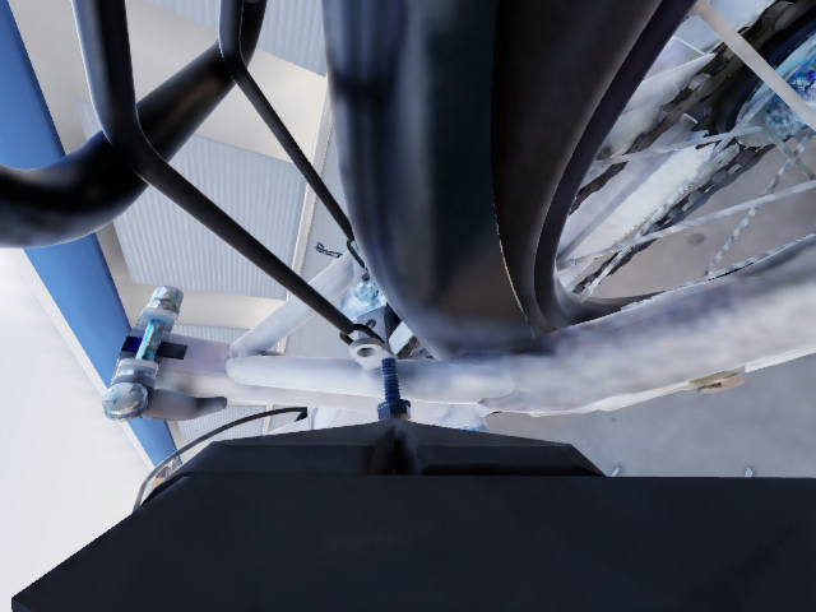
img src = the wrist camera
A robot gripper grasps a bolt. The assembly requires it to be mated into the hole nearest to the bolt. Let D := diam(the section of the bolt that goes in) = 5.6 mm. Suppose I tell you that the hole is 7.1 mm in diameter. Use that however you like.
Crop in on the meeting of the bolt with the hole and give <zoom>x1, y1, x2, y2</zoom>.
<zoom>320, 320, 450, 450</zoom>
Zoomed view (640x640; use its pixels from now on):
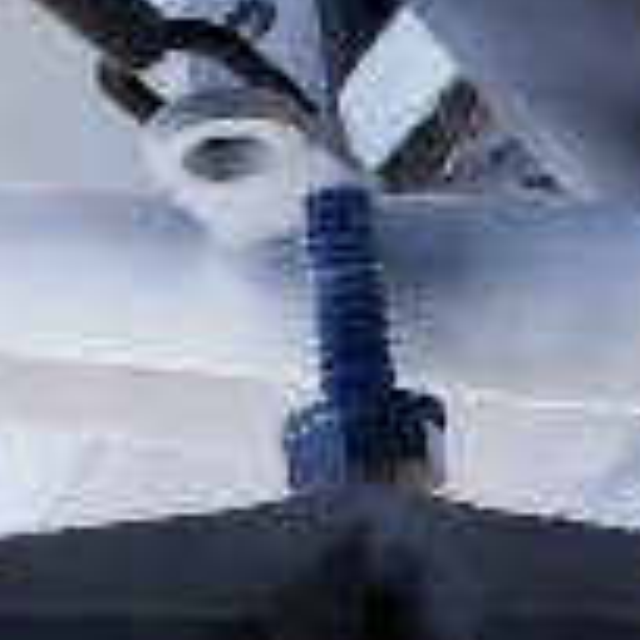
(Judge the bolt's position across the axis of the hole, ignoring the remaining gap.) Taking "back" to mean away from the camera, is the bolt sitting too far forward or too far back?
too far back
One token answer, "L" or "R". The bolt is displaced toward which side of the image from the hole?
R
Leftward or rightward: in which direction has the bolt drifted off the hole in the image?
Rightward
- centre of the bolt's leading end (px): (337, 202)
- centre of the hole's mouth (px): (230, 158)
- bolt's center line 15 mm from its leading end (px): (358, 391)
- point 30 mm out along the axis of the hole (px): (257, 577)
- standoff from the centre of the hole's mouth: 2.3 mm
